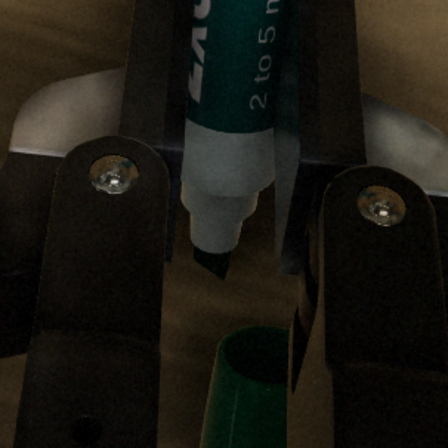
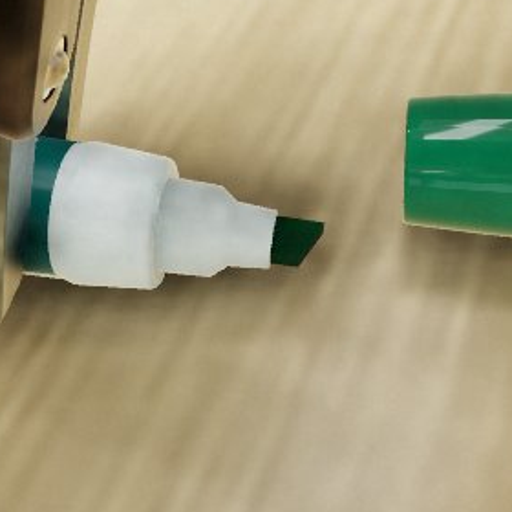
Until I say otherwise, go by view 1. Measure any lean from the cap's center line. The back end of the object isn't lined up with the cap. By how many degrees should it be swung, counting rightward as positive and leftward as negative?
-2°
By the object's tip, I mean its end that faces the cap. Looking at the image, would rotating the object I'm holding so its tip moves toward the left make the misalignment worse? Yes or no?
Yes
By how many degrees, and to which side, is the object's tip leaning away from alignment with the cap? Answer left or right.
2 degrees, left
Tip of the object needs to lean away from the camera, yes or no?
No
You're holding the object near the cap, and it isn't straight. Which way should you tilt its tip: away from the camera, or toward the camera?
toward
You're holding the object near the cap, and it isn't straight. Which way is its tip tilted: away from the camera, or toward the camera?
away
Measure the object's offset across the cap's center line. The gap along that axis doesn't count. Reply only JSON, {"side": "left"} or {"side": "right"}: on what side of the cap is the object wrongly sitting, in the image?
{"side": "left"}
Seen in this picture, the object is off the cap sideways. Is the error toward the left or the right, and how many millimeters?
Toward the left, 9.0 mm
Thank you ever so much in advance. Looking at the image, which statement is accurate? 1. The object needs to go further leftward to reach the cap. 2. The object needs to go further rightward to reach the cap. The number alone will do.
2
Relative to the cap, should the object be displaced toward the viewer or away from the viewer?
Toward the viewer
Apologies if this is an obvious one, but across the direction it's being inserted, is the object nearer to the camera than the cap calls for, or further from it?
further
